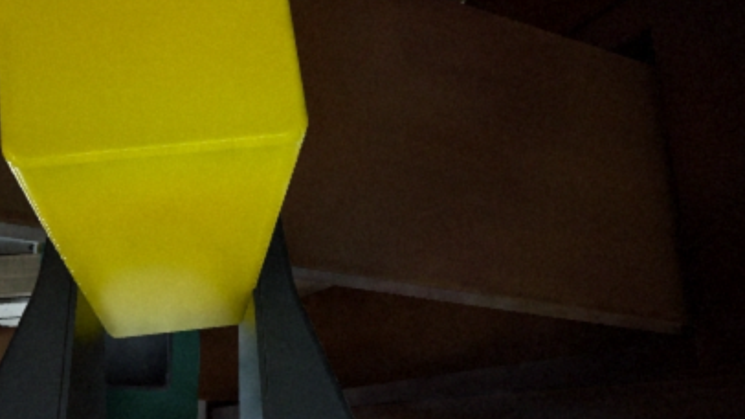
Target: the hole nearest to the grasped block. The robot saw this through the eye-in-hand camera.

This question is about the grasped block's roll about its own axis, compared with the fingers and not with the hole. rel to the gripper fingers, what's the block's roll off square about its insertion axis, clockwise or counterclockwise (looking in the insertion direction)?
counterclockwise

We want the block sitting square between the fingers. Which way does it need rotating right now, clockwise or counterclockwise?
It needs rotating clockwise, by 6.7°.

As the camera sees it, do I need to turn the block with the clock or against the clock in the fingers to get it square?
with

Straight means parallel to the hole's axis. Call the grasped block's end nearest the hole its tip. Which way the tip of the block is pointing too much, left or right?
It points too much to the right.

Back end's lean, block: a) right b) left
b

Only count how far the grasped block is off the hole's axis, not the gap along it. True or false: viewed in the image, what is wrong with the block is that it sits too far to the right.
True

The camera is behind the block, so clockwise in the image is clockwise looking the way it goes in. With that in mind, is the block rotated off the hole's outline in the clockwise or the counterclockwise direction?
It's rotated off in the counterclockwise direction.
